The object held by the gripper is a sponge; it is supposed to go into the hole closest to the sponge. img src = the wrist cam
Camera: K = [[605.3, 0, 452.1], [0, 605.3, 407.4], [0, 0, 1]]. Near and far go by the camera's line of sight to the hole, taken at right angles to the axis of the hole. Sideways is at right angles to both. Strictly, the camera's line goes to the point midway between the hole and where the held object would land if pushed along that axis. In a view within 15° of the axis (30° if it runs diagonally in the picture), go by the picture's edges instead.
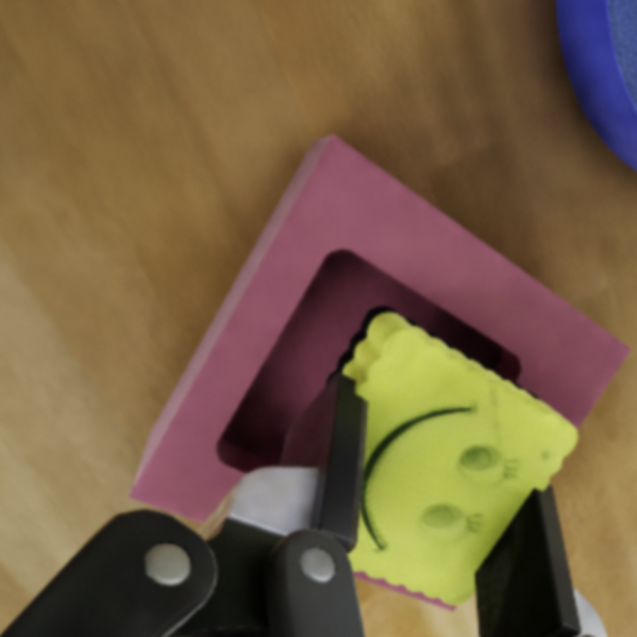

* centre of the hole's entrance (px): [377, 407]
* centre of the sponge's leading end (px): [408, 441]
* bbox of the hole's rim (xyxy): [208, 240, 528, 540]
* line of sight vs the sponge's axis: 29°
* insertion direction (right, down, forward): [-0.31, -0.35, 0.88]
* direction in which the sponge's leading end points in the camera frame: [-0.32, -0.36, 0.88]
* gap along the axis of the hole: 0.0045 m
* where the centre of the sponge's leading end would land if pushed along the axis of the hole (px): [404, 434]
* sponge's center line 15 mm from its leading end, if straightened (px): [425, 469]

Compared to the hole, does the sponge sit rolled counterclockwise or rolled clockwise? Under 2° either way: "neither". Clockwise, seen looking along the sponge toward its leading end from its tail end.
neither

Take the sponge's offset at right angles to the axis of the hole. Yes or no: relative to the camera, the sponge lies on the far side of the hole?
Yes

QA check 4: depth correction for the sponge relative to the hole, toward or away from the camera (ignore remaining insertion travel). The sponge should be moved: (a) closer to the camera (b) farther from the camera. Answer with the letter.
a
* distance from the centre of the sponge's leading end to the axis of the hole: 0.0101 m
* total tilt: 1°
